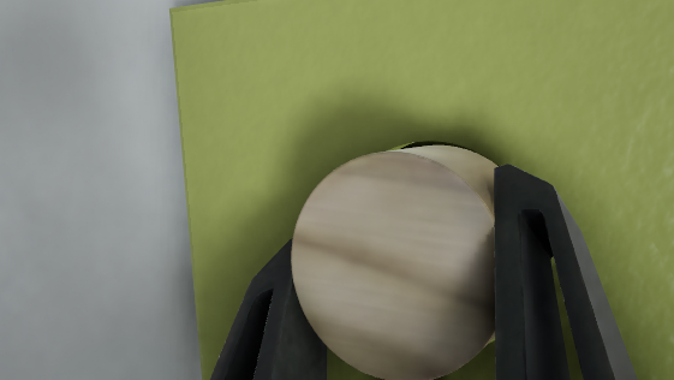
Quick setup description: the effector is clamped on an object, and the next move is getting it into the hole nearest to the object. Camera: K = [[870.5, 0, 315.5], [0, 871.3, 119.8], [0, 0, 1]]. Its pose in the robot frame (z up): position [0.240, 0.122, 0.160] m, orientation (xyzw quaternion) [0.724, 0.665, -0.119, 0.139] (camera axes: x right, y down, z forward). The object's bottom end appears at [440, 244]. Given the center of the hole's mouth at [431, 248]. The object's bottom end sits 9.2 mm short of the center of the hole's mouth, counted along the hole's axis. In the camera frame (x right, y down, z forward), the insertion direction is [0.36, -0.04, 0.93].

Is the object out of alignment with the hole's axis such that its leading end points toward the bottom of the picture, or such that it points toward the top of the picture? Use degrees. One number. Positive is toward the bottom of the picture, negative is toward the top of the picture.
1.4
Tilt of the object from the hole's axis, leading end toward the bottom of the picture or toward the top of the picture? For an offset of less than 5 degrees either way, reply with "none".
none
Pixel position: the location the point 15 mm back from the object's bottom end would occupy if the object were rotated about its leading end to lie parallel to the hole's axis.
[416, 262]
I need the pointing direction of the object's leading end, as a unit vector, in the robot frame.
[0.03, 0.08, -1.00]
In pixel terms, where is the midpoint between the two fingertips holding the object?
[406, 221]
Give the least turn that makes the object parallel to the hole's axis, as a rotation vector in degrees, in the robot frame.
[-4, 2, 0]
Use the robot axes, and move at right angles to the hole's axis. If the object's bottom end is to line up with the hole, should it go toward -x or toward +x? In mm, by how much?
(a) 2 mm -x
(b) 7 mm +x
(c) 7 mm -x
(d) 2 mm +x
d
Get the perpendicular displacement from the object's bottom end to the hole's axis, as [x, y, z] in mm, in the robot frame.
[2.2, -3.8, 0.0]
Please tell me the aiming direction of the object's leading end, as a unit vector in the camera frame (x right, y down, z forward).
[0.43, -0.02, 0.90]
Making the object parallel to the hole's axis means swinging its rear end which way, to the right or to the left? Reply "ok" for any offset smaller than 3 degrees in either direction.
right
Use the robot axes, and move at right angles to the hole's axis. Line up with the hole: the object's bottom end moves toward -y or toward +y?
-y
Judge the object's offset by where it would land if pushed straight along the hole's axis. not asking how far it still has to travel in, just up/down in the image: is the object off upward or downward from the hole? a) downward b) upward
b
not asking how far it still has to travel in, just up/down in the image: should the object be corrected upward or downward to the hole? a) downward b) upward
a
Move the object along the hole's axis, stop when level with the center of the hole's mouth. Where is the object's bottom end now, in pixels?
[452, 234]
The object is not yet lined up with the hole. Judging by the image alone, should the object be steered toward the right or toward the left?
Toward the left
